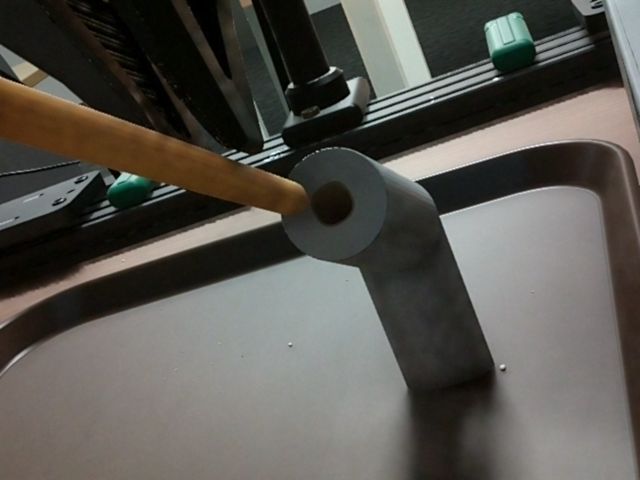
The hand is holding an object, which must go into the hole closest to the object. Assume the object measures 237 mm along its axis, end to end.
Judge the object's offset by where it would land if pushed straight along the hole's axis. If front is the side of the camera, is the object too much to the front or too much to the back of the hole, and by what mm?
Too much to the back, 5 mm.

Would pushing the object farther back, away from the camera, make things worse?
Yes

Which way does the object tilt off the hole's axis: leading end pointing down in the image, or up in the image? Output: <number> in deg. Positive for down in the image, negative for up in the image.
0

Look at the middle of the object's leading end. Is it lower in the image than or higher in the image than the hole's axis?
Lower

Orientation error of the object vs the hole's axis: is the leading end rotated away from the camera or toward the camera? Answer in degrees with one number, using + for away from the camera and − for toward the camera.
0

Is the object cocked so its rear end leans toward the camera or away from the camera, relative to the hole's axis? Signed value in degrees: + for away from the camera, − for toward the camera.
0

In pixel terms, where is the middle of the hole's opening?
[332, 204]

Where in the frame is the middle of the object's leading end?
[295, 200]

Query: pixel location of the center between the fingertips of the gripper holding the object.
[222, 170]

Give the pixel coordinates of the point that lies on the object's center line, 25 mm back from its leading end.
[251, 186]

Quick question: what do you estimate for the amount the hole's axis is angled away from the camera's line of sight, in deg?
20

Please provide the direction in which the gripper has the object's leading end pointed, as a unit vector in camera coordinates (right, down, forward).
[0.34, 0.08, 0.94]

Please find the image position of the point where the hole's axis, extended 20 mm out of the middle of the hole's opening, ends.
[303, 193]

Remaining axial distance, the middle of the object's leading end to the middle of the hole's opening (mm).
11 mm

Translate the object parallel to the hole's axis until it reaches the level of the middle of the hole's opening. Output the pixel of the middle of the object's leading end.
[311, 205]

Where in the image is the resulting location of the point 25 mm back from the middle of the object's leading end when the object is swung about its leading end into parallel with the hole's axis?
[252, 186]

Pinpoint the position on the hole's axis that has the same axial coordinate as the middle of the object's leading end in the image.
[317, 198]

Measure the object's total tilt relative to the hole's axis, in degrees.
0
